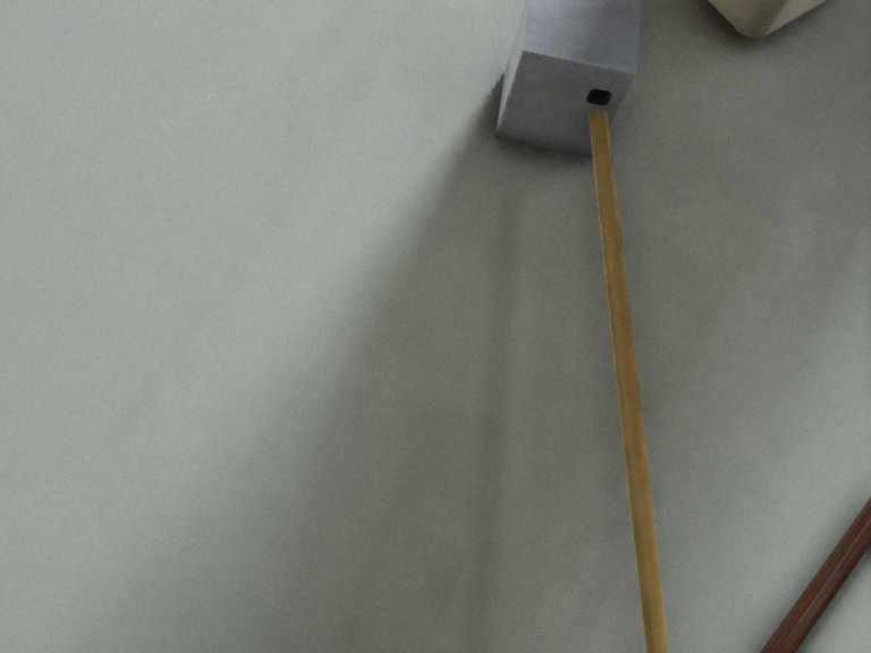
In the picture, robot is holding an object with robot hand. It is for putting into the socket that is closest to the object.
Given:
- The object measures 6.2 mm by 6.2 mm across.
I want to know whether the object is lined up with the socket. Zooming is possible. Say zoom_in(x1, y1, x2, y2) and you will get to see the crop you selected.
zoom_in(530, 60, 670, 200)
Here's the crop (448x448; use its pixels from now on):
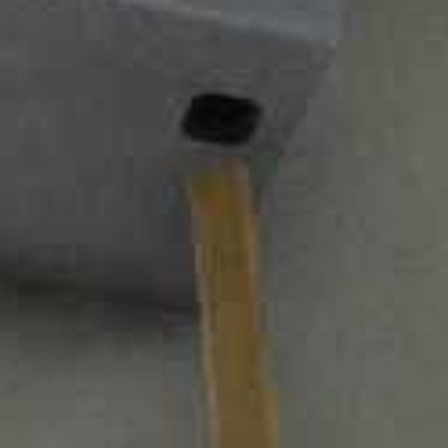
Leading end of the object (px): x=218, y=181
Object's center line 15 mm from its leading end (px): x=230, y=291
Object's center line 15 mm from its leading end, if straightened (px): x=207, y=298
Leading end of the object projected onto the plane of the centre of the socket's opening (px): x=224, y=116
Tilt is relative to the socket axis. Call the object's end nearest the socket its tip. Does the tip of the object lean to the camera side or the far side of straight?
It leans to the far side, by 4°.
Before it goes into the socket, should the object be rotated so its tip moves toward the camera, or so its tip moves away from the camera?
It should be rotated so its tip moves toward the camera.
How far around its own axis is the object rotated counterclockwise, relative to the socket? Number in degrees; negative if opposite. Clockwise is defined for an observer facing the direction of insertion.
+21
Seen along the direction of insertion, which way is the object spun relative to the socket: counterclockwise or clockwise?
It's spun counterclockwise.
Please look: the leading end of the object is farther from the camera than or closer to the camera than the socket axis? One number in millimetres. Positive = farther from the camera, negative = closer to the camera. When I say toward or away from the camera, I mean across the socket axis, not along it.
-1
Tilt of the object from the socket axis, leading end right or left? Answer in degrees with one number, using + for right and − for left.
-9
